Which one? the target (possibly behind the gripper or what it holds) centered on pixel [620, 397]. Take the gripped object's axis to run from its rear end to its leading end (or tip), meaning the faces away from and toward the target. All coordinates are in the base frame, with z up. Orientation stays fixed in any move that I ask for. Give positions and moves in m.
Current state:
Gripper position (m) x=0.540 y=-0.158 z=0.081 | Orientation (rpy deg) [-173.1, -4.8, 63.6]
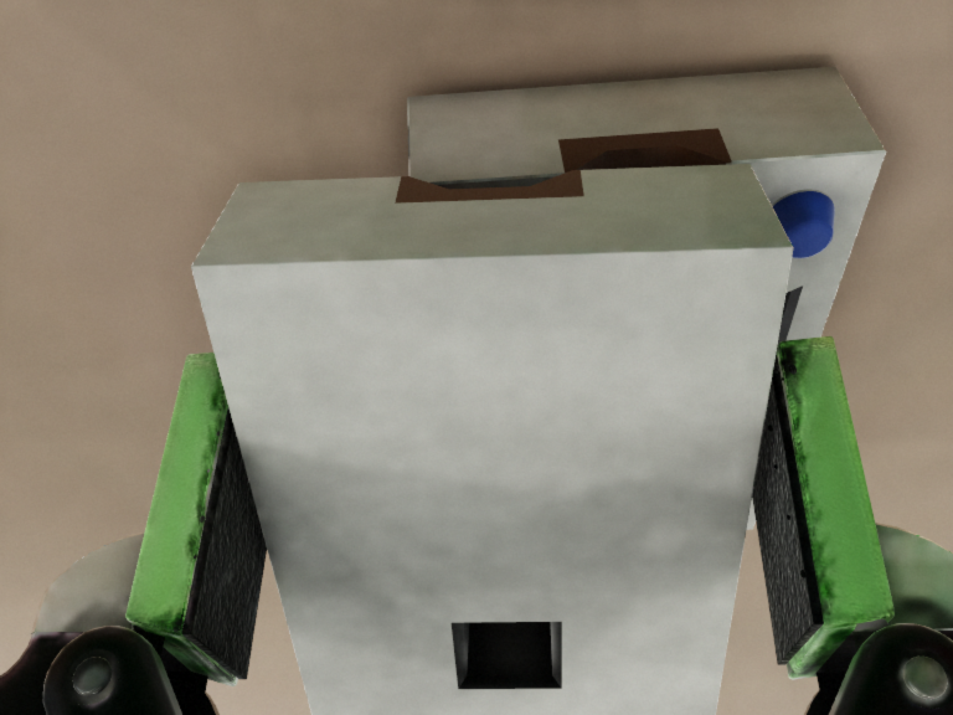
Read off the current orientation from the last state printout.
[-173.1, -4.8, 63.6]
